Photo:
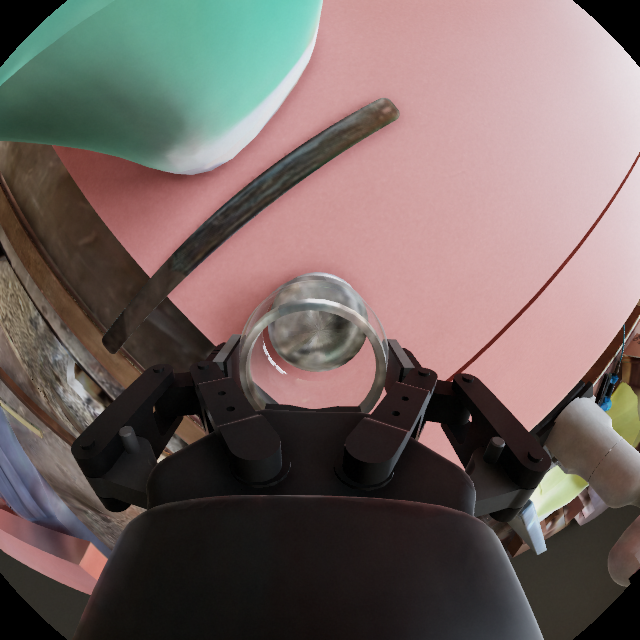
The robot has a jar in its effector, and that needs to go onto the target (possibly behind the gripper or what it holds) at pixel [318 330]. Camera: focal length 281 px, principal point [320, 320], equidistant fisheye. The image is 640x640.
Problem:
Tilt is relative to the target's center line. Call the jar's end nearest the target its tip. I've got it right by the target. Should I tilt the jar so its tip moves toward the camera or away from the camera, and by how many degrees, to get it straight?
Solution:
Tip toward the camera, 5°

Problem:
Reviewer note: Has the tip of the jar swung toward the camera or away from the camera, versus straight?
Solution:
The tip has swung 5° away from the camera.

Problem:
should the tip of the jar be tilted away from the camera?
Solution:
no

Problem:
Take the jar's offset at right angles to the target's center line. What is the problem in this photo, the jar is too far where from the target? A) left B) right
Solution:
A

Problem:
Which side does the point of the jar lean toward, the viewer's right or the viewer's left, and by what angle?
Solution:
The viewer's right, 3°

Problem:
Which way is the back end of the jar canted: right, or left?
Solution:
It's canted left.

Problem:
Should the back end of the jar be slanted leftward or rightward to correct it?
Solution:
It should be slanted rightward.
